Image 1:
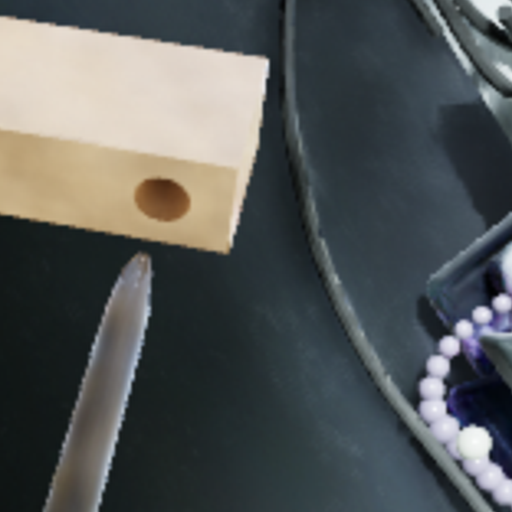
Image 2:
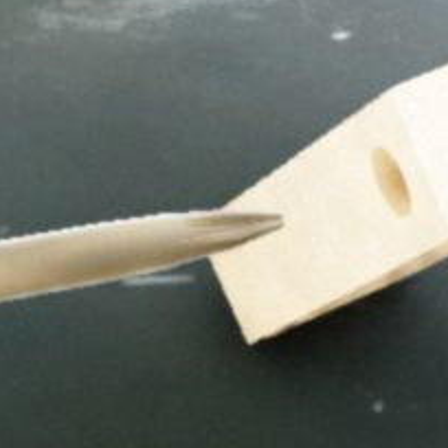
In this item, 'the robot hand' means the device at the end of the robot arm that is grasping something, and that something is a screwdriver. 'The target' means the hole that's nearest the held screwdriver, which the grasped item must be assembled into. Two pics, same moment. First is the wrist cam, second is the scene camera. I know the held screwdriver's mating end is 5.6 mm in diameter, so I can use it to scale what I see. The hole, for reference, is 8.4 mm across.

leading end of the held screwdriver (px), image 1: (142,256)
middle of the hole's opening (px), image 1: (162,199)
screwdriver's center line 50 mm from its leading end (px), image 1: (80,475)
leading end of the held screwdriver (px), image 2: (283,220)
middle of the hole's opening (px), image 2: (391,182)
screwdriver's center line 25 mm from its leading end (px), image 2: (53,261)
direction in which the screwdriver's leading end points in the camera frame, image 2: [0.88, -0.17, 0.44]
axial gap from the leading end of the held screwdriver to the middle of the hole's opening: 12.7 mm
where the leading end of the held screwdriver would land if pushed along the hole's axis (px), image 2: (387,175)
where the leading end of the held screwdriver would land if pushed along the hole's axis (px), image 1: (161,195)
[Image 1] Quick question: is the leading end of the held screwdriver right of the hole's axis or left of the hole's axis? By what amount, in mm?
left, 0.3 mm
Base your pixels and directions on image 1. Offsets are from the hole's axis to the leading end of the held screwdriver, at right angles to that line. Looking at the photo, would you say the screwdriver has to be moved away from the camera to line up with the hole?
Yes
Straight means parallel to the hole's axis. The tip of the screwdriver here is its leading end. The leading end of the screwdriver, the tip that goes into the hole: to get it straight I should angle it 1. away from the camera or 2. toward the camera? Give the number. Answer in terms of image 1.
2
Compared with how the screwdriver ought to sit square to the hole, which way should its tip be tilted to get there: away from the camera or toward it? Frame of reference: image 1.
Toward it
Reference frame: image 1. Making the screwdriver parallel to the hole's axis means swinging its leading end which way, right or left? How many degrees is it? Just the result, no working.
right, 1°
